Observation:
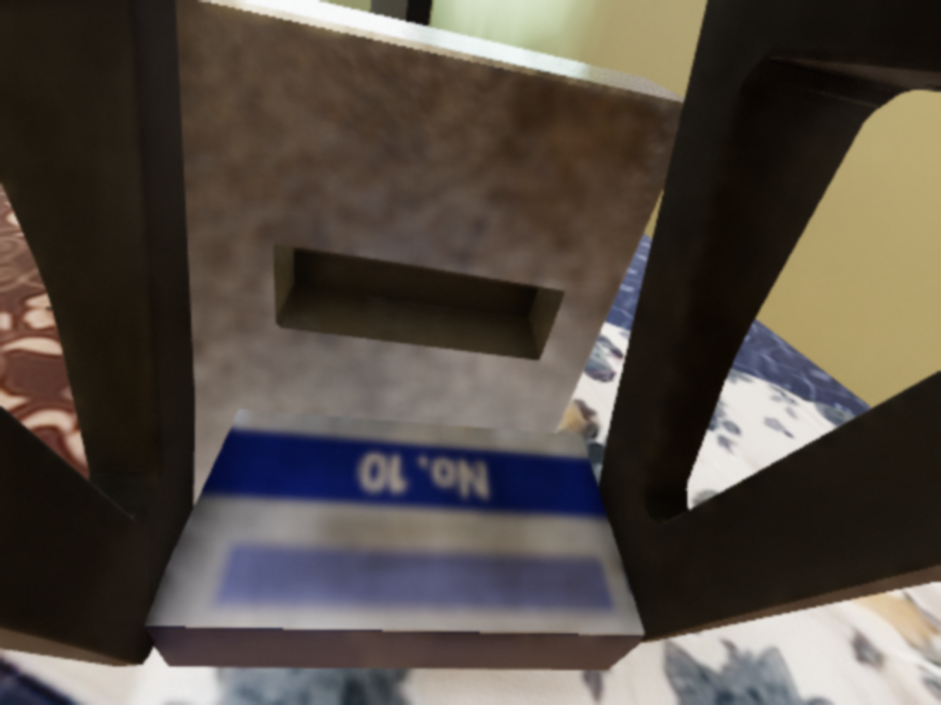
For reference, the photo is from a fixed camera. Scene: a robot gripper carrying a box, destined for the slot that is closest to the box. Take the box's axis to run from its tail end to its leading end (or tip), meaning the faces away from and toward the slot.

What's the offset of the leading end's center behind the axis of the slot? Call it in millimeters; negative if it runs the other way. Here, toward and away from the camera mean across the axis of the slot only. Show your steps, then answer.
Leading end at [414, 447], slot at [420, 308]
Gap along the axis ≈ 33.3 mm
Pushed straight in, it lands at [419, 323]
Its miss has a component of 15.3 px away from the viewer
Scale that way ≈ 4.18 px/mm
Offset = 15.3 / 4.18 = 3.7 mm
=> +3.7

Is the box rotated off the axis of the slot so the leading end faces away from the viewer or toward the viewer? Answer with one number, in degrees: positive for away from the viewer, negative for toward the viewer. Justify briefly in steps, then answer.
If it were straight, the box would be seen about 48° from end-on
It's seen about 53° from end-on
Its tail end leans 53 - 48 = 5° away from the viewer, so its leading end points toward the viewer
=> -5

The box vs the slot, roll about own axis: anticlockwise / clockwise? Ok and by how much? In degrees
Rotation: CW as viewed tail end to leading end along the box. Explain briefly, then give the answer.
Across its leading end, its midline runs from [243, 435] to [569, 458]
Matched to the slot, that would run from [242, 432] to [568, 461]
So it's rolled about 2° anticlockwise
=> anticlockwise, 2 degrees
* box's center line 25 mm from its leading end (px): [407, 627]
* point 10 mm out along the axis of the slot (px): [418, 337]
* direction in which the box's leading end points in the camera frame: [-0.05, -0.68, 0.73]
